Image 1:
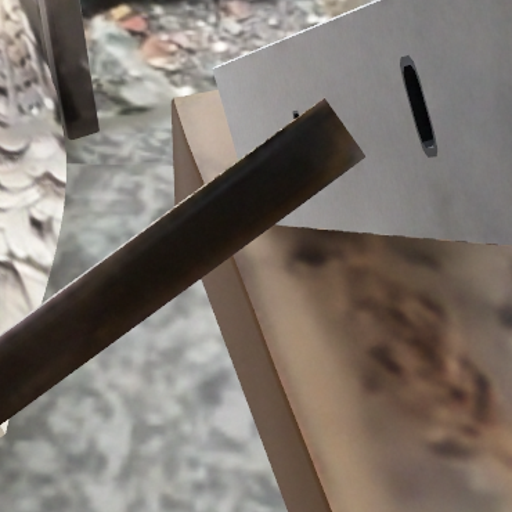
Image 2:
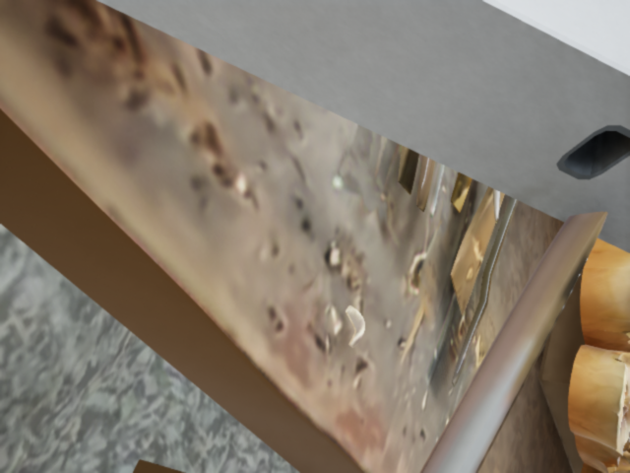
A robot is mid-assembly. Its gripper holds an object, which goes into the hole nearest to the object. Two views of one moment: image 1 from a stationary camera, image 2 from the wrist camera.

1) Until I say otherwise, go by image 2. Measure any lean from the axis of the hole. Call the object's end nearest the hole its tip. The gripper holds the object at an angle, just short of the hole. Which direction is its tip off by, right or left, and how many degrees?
Right, 17 degrees
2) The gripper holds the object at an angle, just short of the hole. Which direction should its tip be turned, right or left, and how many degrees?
Left, 17 degrees
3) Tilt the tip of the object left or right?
Left
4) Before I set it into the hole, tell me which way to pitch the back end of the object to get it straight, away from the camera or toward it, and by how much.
Toward the camera by 14°
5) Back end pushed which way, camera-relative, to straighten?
Toward the camera.
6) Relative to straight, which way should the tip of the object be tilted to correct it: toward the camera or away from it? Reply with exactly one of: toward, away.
away
